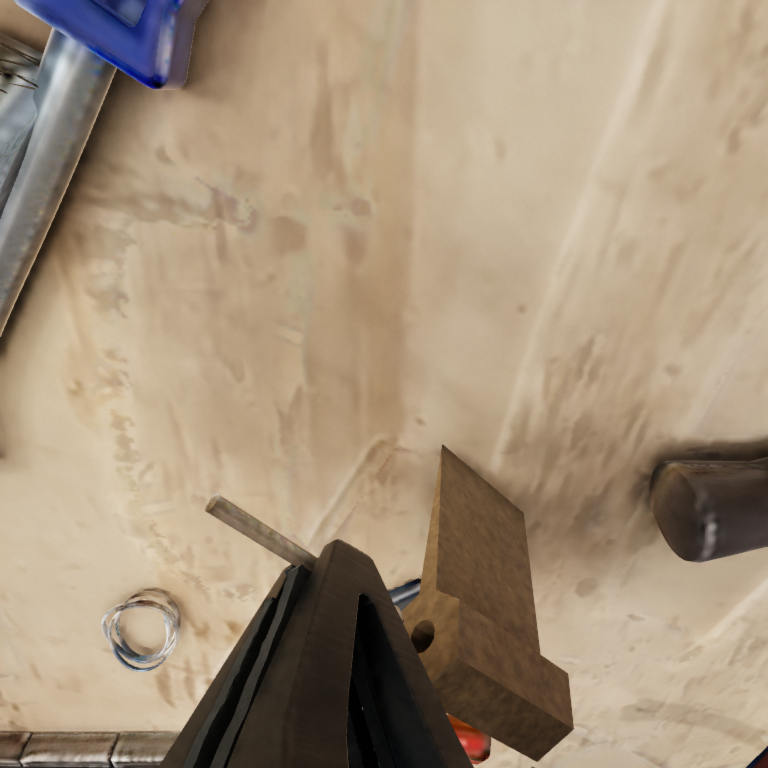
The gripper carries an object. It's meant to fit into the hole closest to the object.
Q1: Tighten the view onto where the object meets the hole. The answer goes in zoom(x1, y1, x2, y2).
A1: zoom(390, 590, 530, 730)
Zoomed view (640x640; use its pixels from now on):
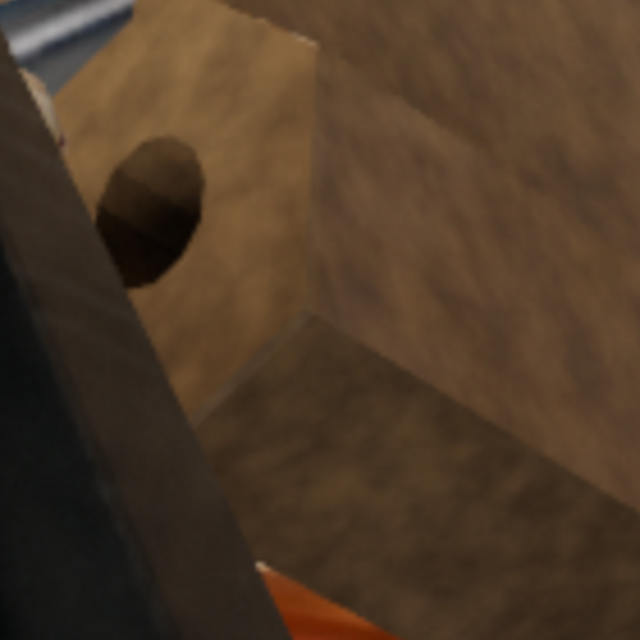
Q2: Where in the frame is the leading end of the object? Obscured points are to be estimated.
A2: (57, 148)
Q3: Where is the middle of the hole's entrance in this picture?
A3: (148, 210)
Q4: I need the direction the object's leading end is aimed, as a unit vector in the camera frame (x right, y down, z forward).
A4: [0.64, 0.61, 0.47]
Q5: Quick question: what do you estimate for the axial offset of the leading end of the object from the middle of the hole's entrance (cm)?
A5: 1.41
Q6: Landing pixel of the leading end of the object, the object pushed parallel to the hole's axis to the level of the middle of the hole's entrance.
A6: (264, 276)
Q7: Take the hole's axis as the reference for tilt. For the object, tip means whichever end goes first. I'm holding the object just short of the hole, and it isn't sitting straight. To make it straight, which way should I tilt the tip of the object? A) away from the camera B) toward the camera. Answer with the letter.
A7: B
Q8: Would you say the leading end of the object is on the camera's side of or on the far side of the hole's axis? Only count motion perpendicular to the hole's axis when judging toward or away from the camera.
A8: Camera's side
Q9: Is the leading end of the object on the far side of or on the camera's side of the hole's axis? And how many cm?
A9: 0.92 cm to the camera's side
